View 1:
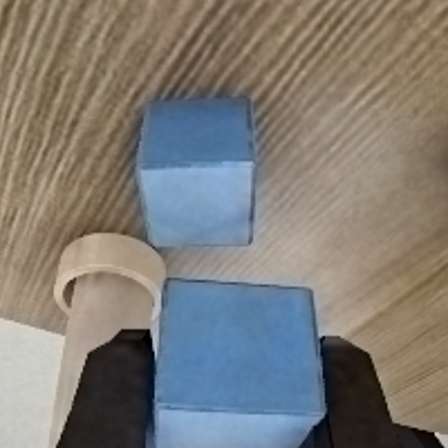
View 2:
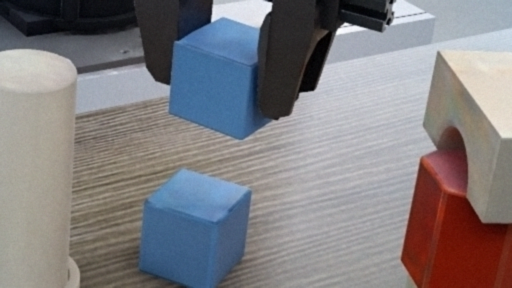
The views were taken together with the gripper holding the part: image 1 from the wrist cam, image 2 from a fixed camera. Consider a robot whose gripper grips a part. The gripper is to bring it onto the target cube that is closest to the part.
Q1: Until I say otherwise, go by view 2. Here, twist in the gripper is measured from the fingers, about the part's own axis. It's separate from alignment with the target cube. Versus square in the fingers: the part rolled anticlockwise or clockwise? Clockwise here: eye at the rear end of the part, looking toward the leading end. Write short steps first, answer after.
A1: Across its leading end, its midline runs from (191, 99) to (264, 127)
Square in the fingers, that would run from (189, 101) to (267, 125)
So it's rolled about 7° clockwise
Final answer: Clockwise
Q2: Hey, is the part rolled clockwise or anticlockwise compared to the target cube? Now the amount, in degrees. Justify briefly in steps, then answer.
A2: Across its leading end, its midline runs from (191, 99) to (264, 127)
Matched to the target cube, that would run from (188, 101) to (267, 124)
So it's rolled about 8° clockwise
Final answer: 8 deg clockwise
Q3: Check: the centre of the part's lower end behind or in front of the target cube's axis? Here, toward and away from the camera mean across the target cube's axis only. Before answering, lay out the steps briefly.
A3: View 2: leading end at (227, 113), target cube at (199, 194)
View 1: leading end at (229, 321), target cube at (198, 209)
Let g be the gap along the axis, d the offset away from view 2's camera, and s the offset to the right in view 2
s ≈ 6.9 mm
In view 2 it looks 28.4 mm out along the axis: 0.87 g + 0.5 d = 28.4
In view 1 it looks 23.6 mm out along the axis: 0.71 g - 0.63 d - 0.32 s = 23.6
Solving: g = 34.1 mm, d = -2.5 mm
Final answer: In front
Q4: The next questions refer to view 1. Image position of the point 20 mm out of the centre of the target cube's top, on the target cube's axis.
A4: (196, 270)
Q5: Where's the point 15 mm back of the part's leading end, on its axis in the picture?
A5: (229, 385)
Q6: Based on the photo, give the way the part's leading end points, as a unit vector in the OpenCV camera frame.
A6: [0.02, -0.86, 0.51]
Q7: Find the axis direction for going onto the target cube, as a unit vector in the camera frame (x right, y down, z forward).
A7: [0.02, -0.86, 0.52]
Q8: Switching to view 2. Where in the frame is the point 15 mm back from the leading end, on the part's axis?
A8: (232, 72)
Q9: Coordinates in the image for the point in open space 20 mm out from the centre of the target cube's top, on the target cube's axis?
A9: (204, 144)
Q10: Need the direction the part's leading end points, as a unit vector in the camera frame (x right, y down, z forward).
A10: [-0.11, 0.88, 0.47]
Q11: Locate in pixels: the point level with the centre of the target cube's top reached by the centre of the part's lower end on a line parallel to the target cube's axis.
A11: (218, 200)
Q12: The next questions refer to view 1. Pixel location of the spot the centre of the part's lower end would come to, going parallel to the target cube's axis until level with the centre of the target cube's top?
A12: (227, 208)
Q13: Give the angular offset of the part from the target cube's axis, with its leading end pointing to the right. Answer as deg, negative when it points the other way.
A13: 0
